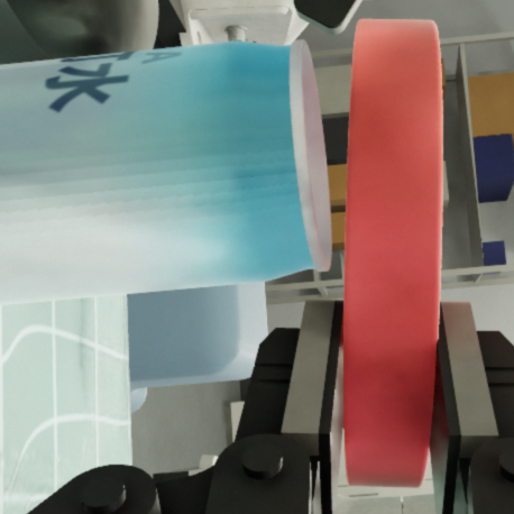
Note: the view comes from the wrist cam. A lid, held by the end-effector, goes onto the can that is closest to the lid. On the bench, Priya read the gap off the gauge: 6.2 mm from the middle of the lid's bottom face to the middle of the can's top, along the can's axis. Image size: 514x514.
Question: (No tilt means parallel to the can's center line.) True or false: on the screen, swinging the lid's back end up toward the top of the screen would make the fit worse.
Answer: False

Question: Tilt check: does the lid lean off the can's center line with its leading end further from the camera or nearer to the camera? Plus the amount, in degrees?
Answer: 0 degrees

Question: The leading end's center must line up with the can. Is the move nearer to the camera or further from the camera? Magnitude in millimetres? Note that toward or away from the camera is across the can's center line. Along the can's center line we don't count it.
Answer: Hard to tell from this view: probably between 3.0 mm further and 13.0 mm further. A closer look or another angle would help.

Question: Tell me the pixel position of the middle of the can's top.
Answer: [318, 159]

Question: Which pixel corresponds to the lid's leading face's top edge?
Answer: [359, 24]

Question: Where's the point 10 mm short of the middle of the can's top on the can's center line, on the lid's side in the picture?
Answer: [363, 154]

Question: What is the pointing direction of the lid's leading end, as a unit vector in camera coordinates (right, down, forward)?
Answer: [-1.00, -0.02, 0.02]

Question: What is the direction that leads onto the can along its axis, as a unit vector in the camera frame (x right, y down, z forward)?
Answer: [-1.00, 0.09, 0.04]

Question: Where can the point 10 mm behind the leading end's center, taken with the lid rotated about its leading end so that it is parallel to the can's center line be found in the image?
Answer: [401, 253]

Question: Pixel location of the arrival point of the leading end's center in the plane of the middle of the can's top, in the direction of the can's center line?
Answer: [326, 260]
